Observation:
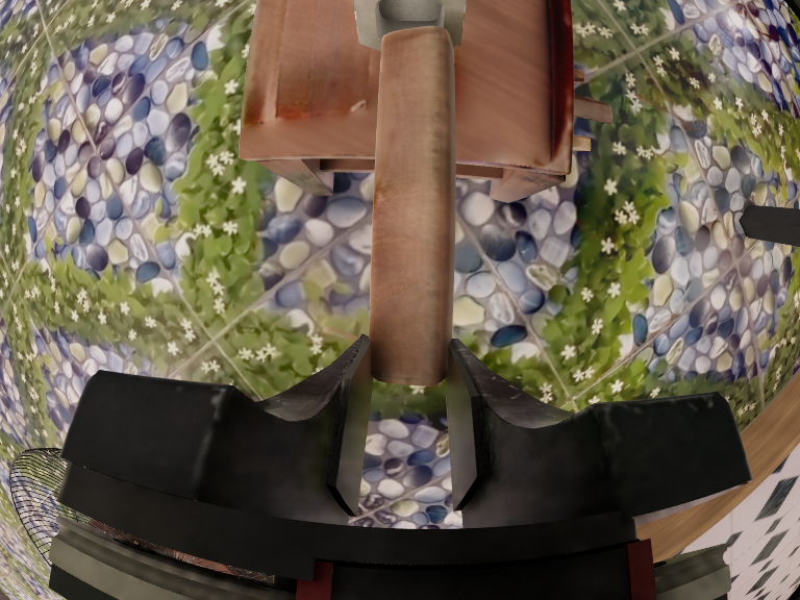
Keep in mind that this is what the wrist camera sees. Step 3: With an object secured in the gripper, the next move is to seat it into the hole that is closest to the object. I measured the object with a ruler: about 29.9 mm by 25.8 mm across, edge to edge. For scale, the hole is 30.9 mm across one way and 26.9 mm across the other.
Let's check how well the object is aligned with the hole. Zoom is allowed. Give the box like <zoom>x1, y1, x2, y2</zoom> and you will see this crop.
<zoom>270, 0, 650, 380</zoom>
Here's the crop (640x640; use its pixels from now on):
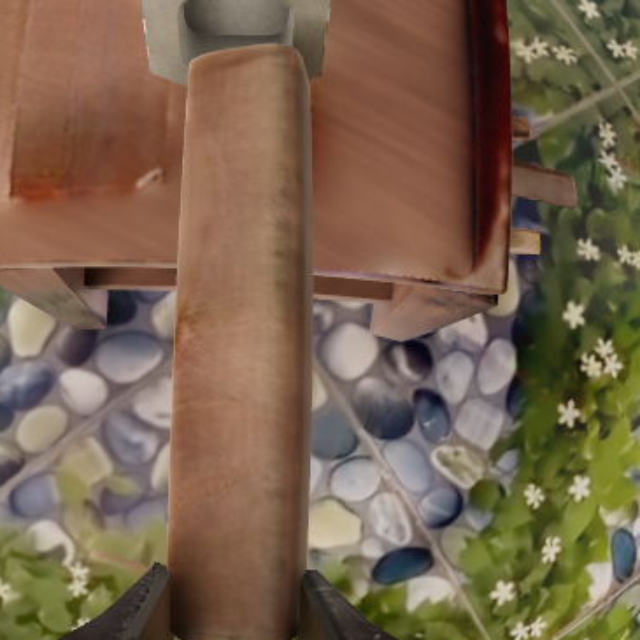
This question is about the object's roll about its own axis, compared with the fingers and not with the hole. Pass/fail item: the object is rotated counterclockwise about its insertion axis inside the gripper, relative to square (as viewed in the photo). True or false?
True
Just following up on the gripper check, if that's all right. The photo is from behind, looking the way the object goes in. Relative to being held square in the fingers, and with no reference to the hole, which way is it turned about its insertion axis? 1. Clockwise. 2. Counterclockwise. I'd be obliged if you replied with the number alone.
2
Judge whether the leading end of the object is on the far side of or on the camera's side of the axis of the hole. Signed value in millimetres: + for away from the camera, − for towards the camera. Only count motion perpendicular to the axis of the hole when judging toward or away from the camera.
6.1
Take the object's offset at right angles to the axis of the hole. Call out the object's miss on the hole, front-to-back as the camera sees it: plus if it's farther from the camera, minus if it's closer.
+6.1 mm
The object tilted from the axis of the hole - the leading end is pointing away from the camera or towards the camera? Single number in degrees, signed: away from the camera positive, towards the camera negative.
-13
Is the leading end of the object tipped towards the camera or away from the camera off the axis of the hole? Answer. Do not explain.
Towards
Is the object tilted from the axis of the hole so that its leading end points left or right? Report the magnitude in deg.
Right, 1°
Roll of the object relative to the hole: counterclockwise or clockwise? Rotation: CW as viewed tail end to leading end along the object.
Counterclockwise
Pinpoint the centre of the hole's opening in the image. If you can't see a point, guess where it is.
(235, 35)
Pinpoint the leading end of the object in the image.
(251, 69)
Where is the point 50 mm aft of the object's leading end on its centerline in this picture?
(247, 226)
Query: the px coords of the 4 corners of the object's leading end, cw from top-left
(190, 51), (292, 37), (307, 88), (215, 98)
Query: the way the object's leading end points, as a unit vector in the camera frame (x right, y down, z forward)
[0.03, -1.00, -0.01]
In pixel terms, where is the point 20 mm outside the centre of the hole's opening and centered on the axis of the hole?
(234, 77)
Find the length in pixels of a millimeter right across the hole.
3.7
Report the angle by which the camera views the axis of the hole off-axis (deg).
35°
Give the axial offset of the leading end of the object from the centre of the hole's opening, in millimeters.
8.4 mm
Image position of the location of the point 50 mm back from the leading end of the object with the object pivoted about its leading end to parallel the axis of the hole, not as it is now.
(251, 201)
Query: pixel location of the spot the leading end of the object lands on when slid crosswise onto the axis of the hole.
(235, 52)
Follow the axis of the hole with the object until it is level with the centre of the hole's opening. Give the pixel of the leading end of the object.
(251, 52)
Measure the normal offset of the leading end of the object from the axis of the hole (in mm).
7.4 mm
